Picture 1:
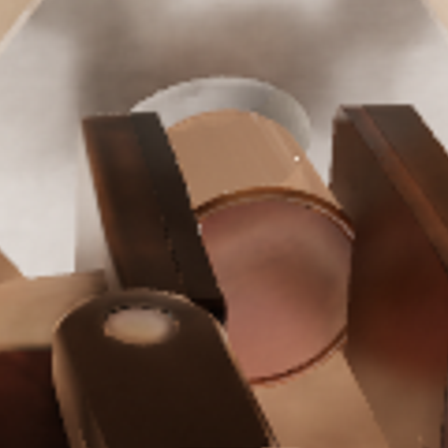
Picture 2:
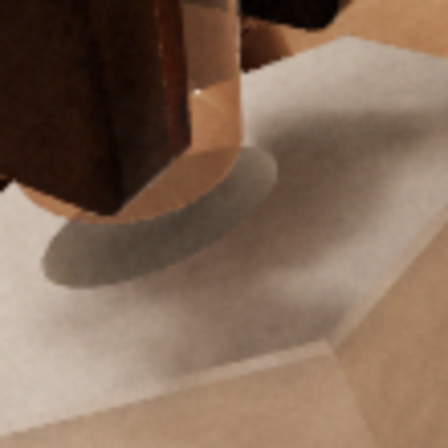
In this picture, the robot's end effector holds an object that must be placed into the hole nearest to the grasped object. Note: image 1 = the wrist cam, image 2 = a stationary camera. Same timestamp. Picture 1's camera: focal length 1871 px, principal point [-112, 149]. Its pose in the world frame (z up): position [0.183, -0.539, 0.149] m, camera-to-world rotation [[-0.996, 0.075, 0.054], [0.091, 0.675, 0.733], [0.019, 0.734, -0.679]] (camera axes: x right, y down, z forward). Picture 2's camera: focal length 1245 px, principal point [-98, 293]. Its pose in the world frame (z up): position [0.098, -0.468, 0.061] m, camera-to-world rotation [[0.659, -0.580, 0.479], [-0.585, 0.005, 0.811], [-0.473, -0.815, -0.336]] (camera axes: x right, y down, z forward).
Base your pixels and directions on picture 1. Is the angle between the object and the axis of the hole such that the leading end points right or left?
left
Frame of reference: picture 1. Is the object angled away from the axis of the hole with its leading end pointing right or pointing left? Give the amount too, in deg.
left, 6°
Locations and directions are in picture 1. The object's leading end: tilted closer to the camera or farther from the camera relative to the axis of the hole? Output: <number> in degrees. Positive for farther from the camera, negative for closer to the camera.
22
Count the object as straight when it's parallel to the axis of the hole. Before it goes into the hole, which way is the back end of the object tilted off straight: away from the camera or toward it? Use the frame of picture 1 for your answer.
The back end is tilted 22° toward the camera.
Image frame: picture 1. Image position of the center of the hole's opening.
[208, 147]
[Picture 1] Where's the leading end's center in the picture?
[215, 191]
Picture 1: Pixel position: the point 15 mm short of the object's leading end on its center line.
[247, 264]
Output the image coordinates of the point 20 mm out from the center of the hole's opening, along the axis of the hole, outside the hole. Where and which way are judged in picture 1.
[237, 307]
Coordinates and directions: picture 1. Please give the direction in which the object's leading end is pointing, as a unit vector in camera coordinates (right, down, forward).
[-0.03, -0.42, 0.91]
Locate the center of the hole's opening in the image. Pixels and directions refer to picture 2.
[155, 214]
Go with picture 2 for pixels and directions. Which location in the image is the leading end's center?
[125, 151]
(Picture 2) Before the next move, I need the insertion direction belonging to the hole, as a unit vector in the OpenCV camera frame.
[0.47, 0.81, 0.34]
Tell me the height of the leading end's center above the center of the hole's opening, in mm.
6 mm
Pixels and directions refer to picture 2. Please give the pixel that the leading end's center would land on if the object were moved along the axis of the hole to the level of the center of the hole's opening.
[155, 214]
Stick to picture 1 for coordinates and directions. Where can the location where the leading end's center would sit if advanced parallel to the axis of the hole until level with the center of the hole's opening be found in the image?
[208, 147]
